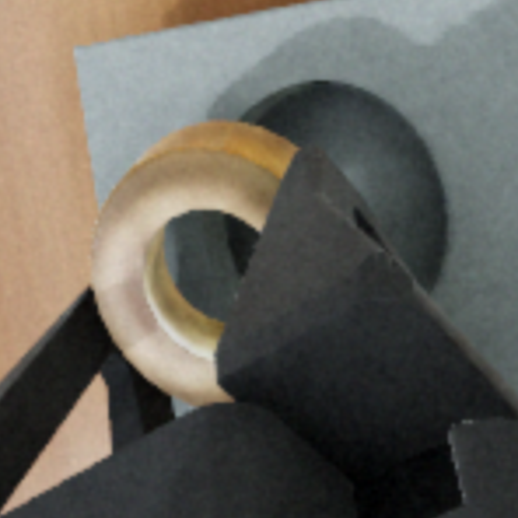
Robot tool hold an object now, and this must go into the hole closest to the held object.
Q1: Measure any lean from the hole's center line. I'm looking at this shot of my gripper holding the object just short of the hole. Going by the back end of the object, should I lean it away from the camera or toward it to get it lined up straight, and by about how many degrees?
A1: Away from the camera, 3°
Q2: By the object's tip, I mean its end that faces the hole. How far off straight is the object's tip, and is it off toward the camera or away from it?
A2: 3°, away from the camera
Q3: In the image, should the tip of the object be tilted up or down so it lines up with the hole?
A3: down
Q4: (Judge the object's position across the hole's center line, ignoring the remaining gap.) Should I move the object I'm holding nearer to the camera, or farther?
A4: I should move it nearer.
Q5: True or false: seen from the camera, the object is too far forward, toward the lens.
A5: False
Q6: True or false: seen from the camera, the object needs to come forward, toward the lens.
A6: True
